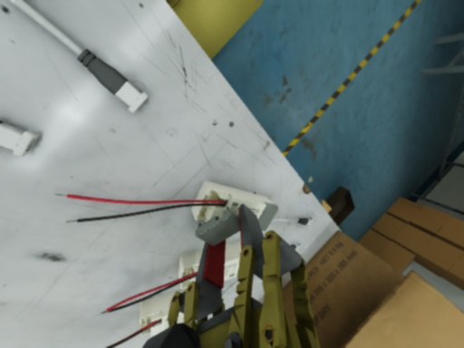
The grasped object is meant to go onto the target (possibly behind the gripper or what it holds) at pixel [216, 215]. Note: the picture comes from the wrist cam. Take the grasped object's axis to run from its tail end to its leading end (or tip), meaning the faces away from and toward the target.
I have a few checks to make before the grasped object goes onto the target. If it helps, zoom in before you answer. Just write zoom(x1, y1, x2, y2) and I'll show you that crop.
zoom(170, 170, 270, 270)
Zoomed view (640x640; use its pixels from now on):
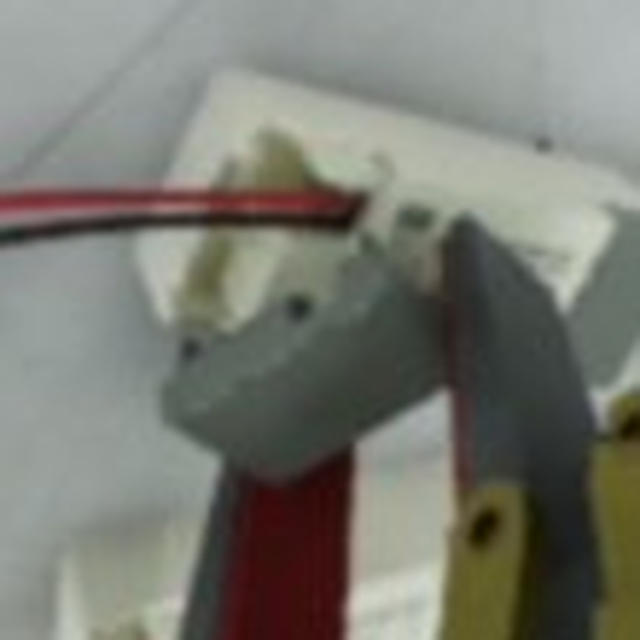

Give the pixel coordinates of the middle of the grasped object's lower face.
(312, 312)

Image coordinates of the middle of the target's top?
(298, 292)

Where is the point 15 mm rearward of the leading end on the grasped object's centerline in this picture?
(324, 393)

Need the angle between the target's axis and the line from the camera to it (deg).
44°

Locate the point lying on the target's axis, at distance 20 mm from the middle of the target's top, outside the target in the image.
(344, 373)

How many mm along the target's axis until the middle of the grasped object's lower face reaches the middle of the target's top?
8 mm

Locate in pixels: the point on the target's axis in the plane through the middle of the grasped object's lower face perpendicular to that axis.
(315, 323)

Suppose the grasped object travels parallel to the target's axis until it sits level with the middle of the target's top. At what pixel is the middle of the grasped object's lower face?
(295, 281)

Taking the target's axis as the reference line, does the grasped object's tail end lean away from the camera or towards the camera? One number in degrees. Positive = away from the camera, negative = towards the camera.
3

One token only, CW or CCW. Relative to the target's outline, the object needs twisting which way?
CCW

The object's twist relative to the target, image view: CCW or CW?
CW

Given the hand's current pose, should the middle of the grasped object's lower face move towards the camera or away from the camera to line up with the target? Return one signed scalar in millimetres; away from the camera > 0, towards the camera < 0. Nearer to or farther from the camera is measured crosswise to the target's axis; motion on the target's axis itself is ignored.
3

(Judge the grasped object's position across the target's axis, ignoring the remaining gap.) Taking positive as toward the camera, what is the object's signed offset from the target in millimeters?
+3 mm

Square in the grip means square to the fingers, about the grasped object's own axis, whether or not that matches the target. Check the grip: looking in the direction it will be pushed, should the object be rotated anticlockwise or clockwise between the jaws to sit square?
It should be rotated anticlockwise between the jaws.

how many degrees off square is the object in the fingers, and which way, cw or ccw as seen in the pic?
8° cw

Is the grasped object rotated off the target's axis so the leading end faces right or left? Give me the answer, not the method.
Right

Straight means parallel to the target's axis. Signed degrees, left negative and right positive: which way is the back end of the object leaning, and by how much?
-17°

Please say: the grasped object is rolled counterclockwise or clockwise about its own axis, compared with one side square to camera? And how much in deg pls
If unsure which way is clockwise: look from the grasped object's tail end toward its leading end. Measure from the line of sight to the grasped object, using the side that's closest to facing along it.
Counterclockwise, 31°
